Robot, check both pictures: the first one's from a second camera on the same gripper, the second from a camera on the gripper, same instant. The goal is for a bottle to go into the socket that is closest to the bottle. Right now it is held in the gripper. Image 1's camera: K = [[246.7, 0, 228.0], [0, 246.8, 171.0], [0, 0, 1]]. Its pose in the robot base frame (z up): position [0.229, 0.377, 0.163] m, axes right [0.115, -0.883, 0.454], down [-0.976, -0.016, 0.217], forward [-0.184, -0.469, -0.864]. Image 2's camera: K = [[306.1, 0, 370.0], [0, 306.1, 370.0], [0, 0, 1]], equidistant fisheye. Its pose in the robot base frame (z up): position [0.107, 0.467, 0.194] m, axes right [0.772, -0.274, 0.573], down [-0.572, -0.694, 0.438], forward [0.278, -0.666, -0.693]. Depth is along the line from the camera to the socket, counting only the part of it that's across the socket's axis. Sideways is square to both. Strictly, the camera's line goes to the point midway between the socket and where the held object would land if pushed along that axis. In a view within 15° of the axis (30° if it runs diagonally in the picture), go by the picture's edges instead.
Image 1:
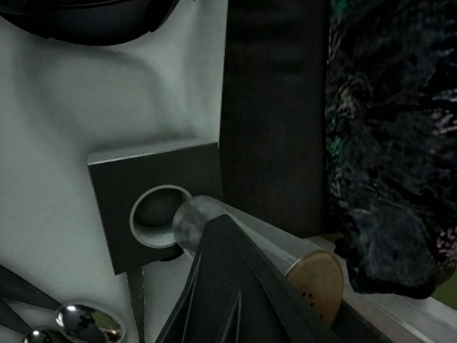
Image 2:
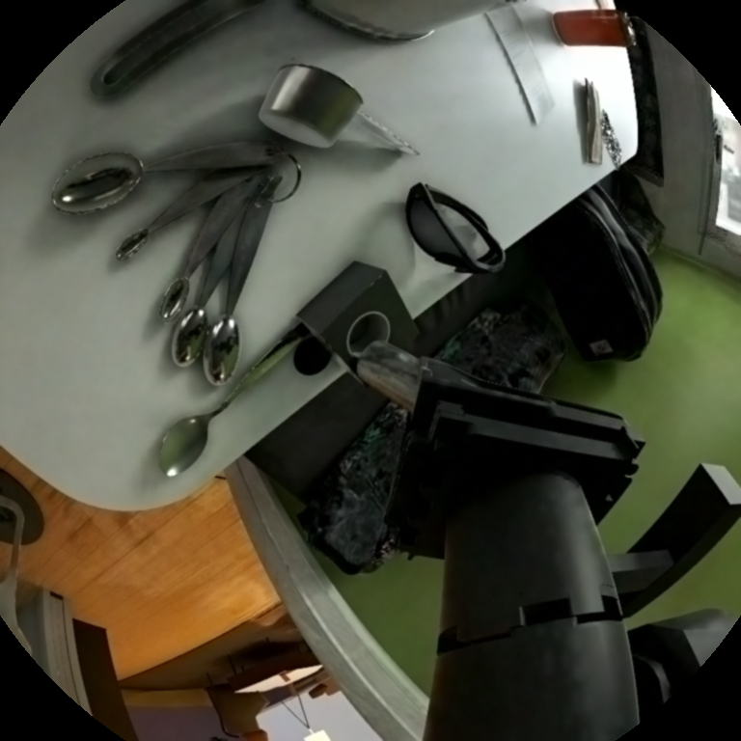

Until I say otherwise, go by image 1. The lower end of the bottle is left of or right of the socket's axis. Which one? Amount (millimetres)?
Right, 18.2 mm

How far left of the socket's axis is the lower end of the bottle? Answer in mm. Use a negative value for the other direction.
-18.2

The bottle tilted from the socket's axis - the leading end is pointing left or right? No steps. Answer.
Left

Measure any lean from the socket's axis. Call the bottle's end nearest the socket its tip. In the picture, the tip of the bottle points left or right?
left

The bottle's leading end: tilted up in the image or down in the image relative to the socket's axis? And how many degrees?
Down, 5 degrees

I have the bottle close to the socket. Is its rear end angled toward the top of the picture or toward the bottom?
Top

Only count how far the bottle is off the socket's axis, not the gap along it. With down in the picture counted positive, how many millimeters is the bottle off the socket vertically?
6.4 mm

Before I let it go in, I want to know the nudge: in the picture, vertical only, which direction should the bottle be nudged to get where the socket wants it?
Up
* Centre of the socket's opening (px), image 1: (165, 217)
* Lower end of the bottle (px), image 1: (199, 223)
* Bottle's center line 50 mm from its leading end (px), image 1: (252, 261)
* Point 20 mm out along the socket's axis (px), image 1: (175, 233)
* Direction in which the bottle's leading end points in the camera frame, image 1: [-0.51, -0.12, 0.85]
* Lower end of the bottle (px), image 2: (374, 361)
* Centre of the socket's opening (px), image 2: (369, 336)
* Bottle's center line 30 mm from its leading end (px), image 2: (405, 379)
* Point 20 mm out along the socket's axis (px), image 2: (387, 347)
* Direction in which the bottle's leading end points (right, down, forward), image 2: [-0.66, -0.42, 0.63]
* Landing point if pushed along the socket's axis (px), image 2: (372, 359)
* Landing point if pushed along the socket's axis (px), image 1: (198, 221)

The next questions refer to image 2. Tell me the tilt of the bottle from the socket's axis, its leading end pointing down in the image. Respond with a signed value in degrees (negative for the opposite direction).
+3

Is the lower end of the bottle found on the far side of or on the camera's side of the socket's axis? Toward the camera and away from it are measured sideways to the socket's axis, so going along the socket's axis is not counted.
Far side

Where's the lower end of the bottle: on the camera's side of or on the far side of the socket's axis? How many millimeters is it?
Far side, 14.9 mm
